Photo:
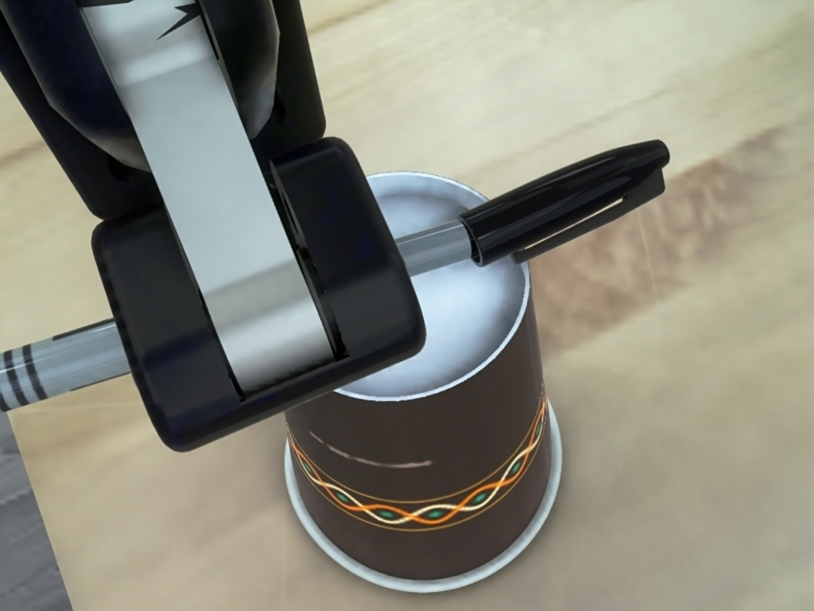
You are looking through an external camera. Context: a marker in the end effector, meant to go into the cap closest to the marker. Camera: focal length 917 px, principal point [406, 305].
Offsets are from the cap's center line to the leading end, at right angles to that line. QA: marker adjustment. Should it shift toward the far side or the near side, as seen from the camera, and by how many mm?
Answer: Far side, 3.0 mm
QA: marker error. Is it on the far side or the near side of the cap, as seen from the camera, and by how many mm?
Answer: Near side, 3.0 mm
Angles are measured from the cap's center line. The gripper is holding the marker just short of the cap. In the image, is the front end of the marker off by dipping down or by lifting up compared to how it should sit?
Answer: down
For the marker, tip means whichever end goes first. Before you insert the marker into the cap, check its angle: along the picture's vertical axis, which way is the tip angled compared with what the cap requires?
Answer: Down
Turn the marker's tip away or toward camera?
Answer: toward
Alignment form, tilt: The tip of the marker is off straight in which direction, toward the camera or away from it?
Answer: The tip is off straight by 4° away from the camera.
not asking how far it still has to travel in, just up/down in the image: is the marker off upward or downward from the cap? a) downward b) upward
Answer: b
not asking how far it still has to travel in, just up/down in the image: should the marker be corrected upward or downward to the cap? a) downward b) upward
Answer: a
